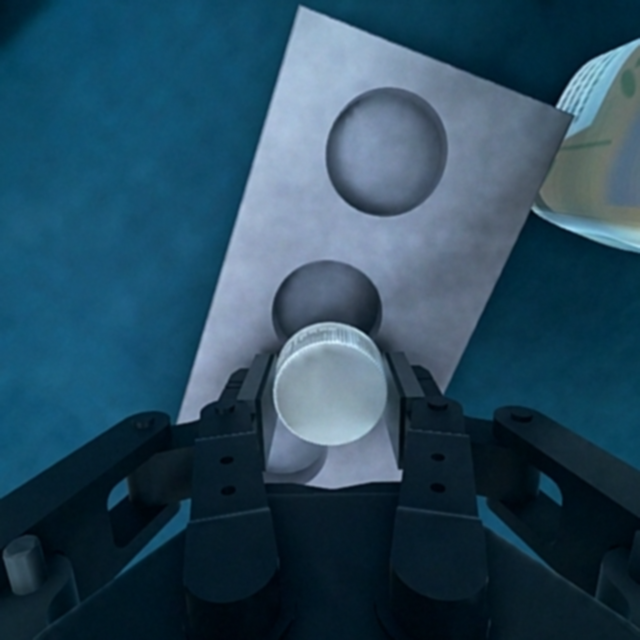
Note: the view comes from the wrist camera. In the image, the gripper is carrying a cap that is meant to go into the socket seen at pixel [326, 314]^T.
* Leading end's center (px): (330, 373)
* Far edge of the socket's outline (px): (329, 366)
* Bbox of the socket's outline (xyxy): [271, 260, 381, 366]
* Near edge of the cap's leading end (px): (327, 321)
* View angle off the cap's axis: 23°
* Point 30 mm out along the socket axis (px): (328, 345)
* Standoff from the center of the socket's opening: 5 mm
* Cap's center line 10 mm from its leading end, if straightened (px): (330, 386)
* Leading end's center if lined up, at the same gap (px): (327, 319)
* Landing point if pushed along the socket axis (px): (329, 368)

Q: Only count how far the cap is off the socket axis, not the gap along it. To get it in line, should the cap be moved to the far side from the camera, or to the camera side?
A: To the camera side, 20 mm.

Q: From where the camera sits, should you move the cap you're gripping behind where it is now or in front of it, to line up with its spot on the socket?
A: In front

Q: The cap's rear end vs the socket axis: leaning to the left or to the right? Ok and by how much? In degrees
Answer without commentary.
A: 1° left
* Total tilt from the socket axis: 1°
